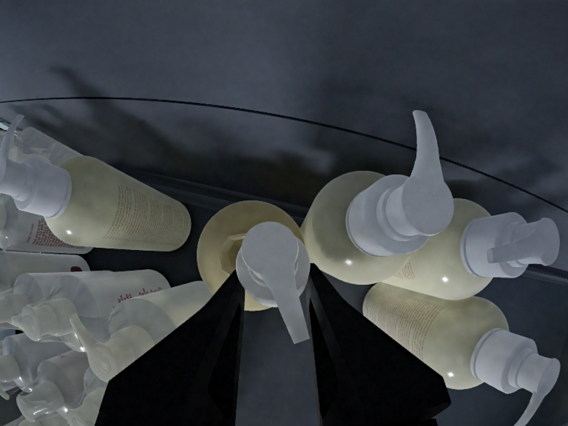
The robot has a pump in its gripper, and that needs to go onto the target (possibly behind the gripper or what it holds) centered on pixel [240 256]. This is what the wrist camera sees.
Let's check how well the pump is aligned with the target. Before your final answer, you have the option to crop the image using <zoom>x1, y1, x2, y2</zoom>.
<zoom>190, 180, 390, 380</zoom>
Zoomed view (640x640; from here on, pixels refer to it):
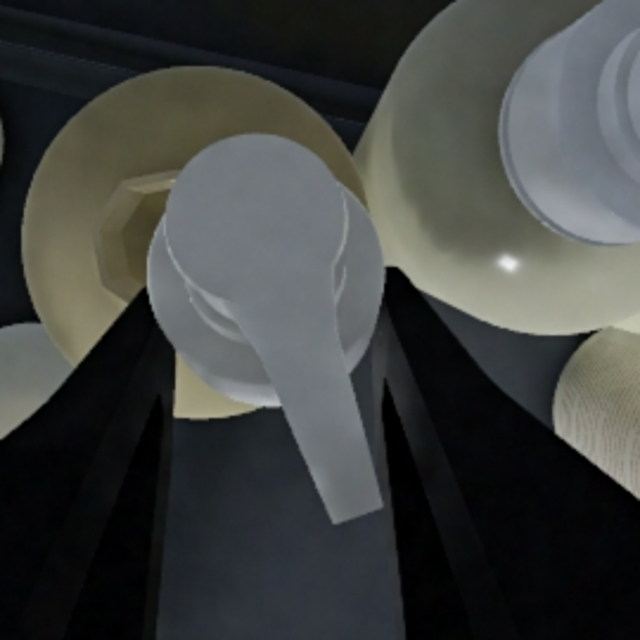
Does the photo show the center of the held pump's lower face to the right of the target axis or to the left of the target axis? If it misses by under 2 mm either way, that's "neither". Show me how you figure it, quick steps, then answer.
Leading end at (272, 303), target at (162, 243)
Gap along the axis ≈ 12.8 mm
Pushed straight on, it lands at (276, 297)
Its miss has a component of 113.8 px to the right
Scale that way ≈ 6.35 px/mm
Offset = 113.8 / 6.35 = 17.9 mm
Answer: Right
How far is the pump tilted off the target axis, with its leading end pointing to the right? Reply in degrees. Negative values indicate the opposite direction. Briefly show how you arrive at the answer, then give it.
Leading end at (272, 303)
30 mm back along its center line: (260, 244)
If it were straight, that would be at (258, 325)
The difference has a component of 1.0 px to the right
At about 9.35 px/mm, that's 1.0 / 9.35 = 0.1 mm
Its rear end leans asin(0.1 / 30) = 0° that way
Answer: 0
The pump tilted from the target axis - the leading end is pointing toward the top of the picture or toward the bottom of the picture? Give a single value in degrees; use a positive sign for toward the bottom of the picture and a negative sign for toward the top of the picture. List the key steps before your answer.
Leading end at (272, 303)
30 mm back along its center line: (260, 244)
If it were straight, that would be at (258, 325)
The difference has a component of 81.3 px toward the top of the picture
At about 9.25 px/mm, that's 81.3 / 9.25 = 8.8 mm
Its rear end leans asin(8.8 / 30) = 17° that way, so its leading end points toward the bottom of the picture
Answer: 17
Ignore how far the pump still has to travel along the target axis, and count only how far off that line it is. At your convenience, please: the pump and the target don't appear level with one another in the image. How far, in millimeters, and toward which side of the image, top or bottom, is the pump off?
Toward the bottom, 8.2 mm
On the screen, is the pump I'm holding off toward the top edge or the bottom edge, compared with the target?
bottom
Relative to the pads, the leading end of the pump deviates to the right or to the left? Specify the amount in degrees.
Right, 1°
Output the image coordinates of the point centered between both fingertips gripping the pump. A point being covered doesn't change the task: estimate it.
(271, 308)
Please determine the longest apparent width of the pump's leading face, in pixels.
207 px
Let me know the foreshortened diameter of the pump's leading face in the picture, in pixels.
199 px
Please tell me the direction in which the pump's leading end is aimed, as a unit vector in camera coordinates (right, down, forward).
[0.01, 0.44, 0.90]
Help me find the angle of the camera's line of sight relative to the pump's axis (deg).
13°
